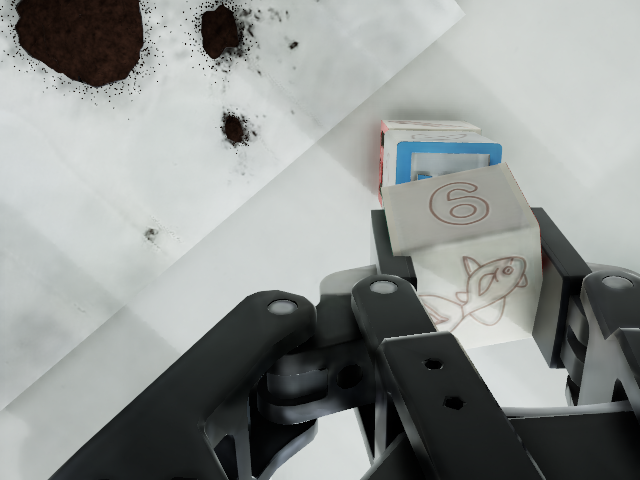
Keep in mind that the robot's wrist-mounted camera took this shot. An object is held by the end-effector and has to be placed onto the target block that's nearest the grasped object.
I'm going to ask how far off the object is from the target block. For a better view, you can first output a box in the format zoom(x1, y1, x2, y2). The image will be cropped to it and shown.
zoom(290, 60, 590, 360)
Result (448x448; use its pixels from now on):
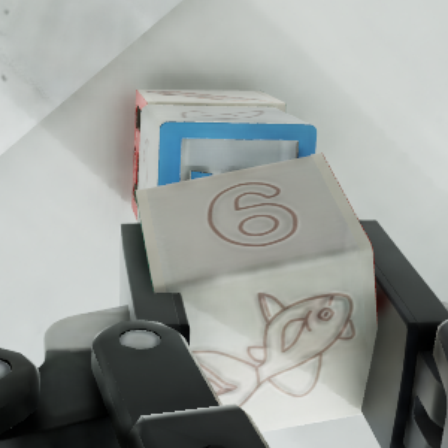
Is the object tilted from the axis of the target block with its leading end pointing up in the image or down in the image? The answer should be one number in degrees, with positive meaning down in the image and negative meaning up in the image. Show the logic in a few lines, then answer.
Leading end at (237,247)
20 mm back along its center line: (260,315)
If it were straight, that would be at (263,280)
The difference has a component of 37.1 px down in the image
At about 6.42 px/mm, that's 37.1 / 6.42 = 5.8 mm
Its tail end leans asin(5.8 / 20) = 17° that way, so its leading end points up in the image
Answer: -17
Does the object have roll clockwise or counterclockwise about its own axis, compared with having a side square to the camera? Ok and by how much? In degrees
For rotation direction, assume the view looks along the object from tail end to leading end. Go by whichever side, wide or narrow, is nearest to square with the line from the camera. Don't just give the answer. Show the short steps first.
Across its leading end, its midline runs from (149,264) to (328,229)
Square to the camera, that would run from (152,275) to (325,218)
So it's rolled about 9° clockwise
Answer: 9° clockwise
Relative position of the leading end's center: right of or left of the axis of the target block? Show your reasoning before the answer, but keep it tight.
Leading end at (237,247), target block at (234,199)
Gap along the axis ≈ 26.5 mm
Pushed straight on, it lands at (211,213)
Its miss has a component of 22.6 px left
Scale that way ≈ 5.23 px/mm
Offset = 22.6 / 5.23 = 4.3 mm
Answer: left
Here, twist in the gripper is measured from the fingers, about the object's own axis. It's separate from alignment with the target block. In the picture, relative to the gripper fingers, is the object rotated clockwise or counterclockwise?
It's rotated counterclockwise.
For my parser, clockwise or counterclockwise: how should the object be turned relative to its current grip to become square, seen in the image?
clockwise
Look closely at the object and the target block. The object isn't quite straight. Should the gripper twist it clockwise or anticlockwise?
clockwise
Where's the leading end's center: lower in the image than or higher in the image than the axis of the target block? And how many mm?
2.7 mm lower
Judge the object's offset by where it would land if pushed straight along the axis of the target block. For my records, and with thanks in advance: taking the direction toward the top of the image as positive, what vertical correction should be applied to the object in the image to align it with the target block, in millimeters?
+2.7 mm
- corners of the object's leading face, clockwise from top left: (134,188), (320,150), (334,302), (163,334)
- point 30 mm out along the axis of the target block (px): (269,236)
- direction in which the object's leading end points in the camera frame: [-0.02, -0.53, 0.85]
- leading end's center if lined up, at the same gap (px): (264,231)
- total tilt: 17°
